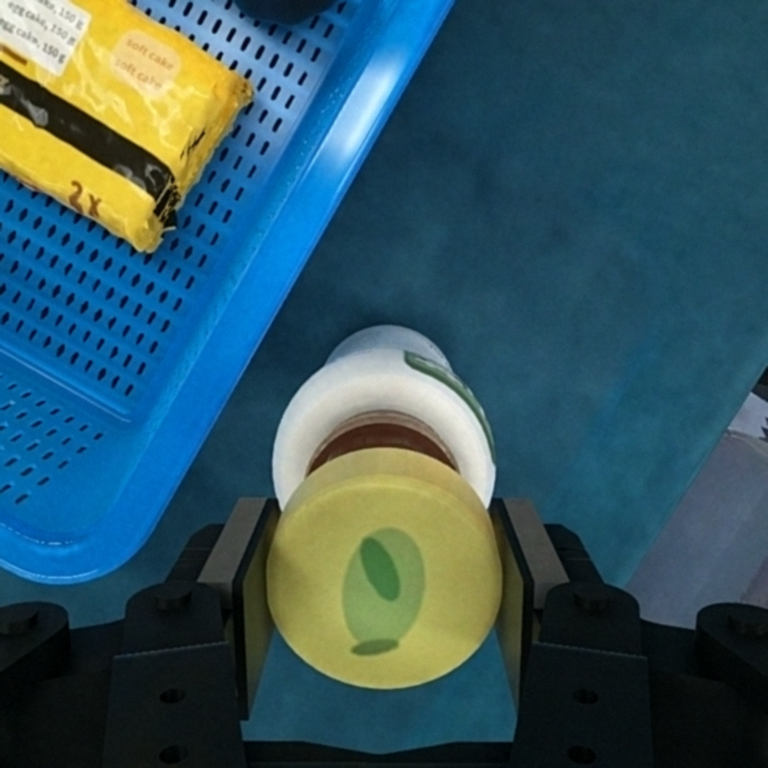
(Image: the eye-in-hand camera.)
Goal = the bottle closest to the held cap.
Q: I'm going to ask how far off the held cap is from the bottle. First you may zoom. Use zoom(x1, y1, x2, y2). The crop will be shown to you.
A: zoom(190, 230, 610, 650)
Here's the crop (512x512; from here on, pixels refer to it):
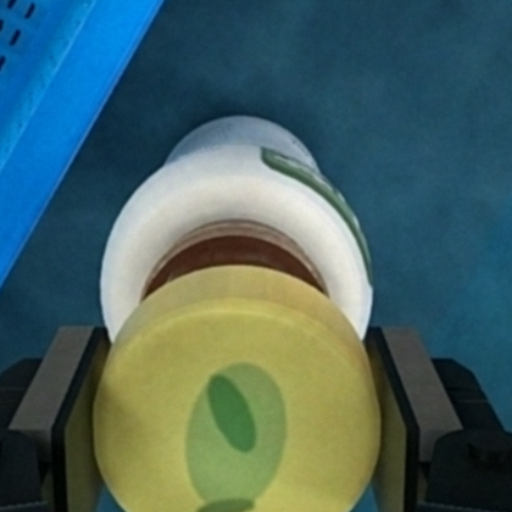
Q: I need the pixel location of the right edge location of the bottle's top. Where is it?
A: [324, 346]
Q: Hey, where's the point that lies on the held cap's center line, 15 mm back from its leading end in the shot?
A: [235, 437]
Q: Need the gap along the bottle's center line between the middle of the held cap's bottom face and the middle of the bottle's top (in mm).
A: 38.3 mm
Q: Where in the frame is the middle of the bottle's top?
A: [234, 346]
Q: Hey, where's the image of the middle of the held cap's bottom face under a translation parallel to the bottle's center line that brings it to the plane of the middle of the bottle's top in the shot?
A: [239, 323]
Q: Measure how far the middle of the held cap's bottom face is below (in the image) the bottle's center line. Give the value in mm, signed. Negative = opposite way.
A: -4.5
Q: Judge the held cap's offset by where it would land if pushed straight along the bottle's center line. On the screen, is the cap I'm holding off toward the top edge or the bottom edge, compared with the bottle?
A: top
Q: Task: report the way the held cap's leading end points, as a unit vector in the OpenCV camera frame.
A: [0.02, -0.28, 0.96]
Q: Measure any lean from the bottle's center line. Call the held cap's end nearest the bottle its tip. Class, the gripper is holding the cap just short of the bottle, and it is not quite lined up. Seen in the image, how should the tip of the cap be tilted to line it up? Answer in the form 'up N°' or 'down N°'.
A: down 10°
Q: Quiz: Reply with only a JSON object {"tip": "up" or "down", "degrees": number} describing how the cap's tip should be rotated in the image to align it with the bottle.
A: {"tip": "down", "degrees": 10}
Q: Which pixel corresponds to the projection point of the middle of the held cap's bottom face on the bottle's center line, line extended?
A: [231, 415]
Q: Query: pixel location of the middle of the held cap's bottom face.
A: [238, 386]
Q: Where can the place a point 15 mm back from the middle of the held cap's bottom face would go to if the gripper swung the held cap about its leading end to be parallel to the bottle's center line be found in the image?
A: [237, 420]
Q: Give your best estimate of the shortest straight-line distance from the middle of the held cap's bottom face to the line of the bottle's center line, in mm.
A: 4.6 mm
